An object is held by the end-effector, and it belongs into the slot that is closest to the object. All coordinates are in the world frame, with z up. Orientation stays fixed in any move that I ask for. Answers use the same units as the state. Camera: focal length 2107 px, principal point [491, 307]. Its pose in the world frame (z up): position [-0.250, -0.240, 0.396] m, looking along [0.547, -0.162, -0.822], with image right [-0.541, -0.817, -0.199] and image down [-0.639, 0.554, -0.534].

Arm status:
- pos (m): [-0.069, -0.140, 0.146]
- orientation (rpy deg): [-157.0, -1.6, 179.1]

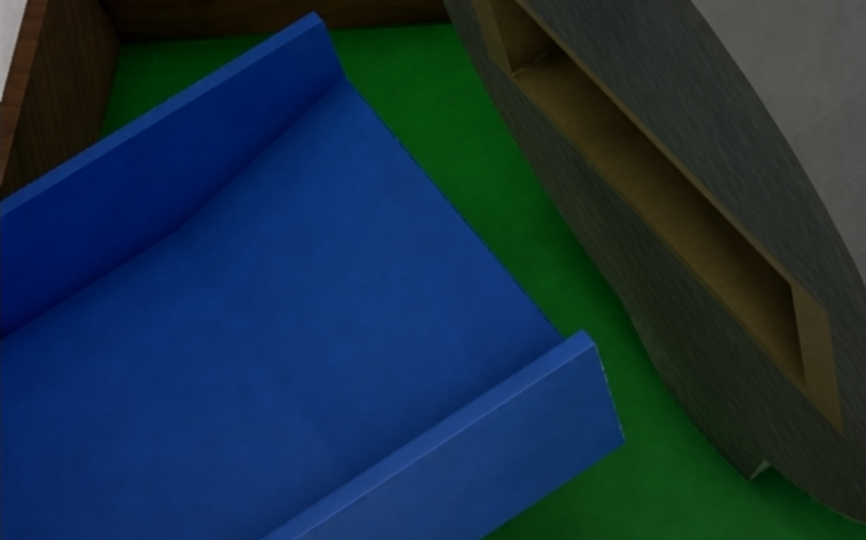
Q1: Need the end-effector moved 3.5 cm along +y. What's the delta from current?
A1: [0.000, 0.035, 0.000]
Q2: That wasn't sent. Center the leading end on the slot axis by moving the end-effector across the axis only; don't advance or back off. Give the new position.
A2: [-0.070, -0.140, 0.134]
